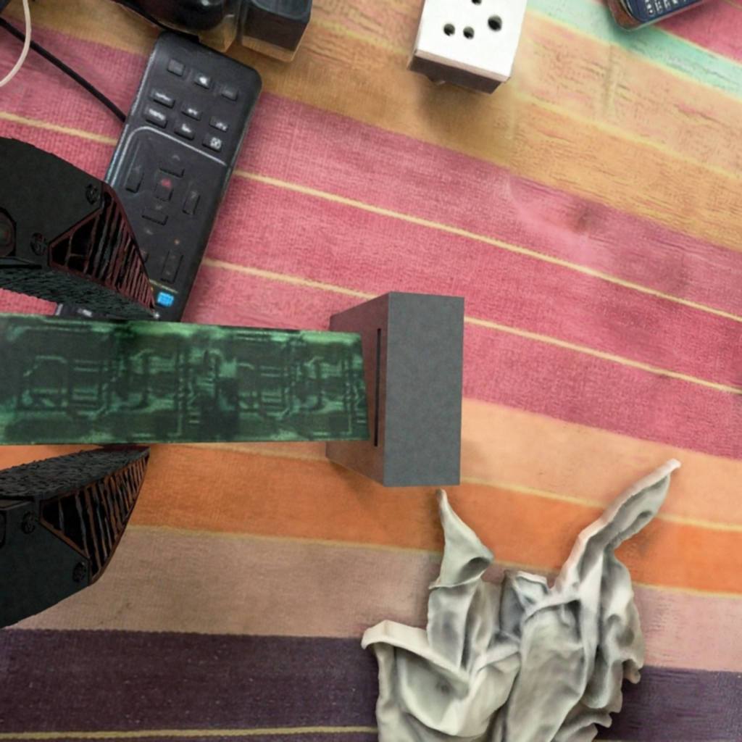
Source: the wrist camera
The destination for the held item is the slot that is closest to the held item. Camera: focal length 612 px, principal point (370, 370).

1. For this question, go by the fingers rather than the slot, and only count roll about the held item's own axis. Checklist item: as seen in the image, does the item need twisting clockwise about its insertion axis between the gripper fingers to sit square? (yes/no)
Yes
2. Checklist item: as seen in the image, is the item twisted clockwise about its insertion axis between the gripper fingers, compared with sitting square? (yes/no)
No
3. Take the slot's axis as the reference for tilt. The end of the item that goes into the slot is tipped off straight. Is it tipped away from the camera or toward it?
away
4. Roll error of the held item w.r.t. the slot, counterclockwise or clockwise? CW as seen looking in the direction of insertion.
counterclockwise
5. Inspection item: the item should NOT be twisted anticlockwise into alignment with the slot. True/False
True
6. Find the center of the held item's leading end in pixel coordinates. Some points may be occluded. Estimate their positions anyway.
(365, 385)
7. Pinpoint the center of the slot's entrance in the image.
(377, 387)
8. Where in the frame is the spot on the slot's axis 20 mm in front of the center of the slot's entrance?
(324, 385)
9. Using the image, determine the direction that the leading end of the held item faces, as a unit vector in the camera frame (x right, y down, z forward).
[0.92, 0.03, 0.38]
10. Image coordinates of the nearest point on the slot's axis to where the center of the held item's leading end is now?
(365, 386)
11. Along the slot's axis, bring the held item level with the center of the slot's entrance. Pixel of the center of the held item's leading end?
(377, 386)
